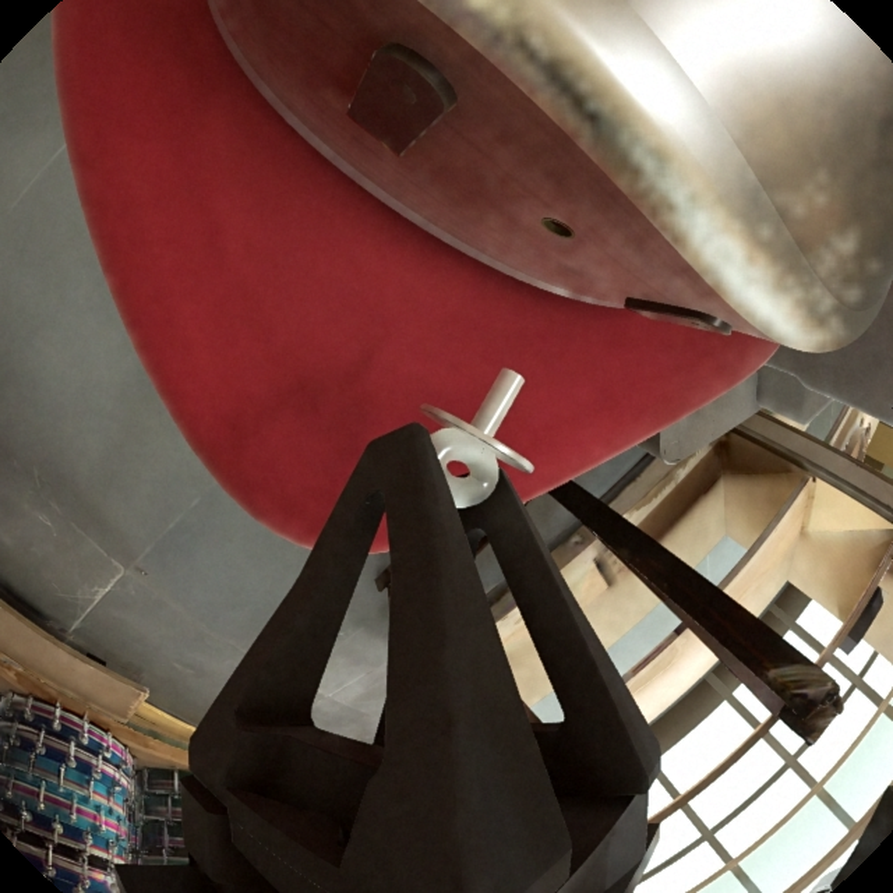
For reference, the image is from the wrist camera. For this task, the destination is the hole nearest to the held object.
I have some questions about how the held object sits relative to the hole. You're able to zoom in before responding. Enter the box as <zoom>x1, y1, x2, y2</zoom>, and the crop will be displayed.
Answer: <zoom>390, 200, 750, 560</zoom>
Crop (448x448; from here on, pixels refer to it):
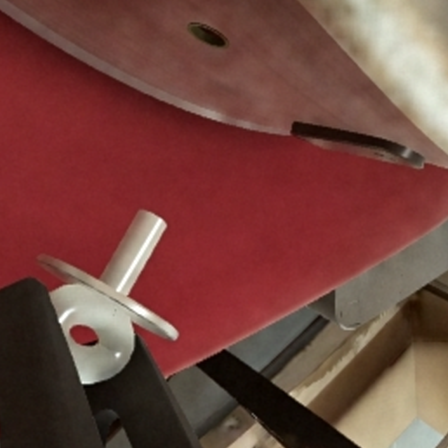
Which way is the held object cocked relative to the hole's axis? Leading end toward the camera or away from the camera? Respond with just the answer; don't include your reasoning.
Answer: Away
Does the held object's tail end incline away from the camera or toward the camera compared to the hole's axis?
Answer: Toward
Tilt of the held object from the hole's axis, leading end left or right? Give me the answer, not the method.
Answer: Right
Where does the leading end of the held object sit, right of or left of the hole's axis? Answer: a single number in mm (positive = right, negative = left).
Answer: 5.2
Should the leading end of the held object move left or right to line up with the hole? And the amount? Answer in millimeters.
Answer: Left, 5.2 mm
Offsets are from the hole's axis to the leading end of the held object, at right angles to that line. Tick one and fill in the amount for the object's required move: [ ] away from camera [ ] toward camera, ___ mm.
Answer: Toward camera, 2.9 mm
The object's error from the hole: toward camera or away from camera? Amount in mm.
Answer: Away from camera, 2.9 mm.
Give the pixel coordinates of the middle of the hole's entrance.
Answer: [207, 37]
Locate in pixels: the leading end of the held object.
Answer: [152, 218]
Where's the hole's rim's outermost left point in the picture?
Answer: [190, 29]
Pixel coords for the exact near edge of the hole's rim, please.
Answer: [210, 30]
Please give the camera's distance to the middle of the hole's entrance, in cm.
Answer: 9.1 cm
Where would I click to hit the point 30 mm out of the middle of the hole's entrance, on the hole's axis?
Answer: [133, 188]
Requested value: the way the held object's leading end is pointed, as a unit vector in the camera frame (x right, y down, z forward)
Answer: [0.50, -0.87, 0.01]
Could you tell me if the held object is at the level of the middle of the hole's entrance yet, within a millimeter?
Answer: No
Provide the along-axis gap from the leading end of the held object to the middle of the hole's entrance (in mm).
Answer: 33.0 mm
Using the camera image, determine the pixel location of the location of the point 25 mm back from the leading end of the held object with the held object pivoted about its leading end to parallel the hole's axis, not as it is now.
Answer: [89, 342]
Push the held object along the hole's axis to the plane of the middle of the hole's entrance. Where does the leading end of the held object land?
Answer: [232, 55]
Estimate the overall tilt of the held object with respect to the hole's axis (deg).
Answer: 14.4 deg
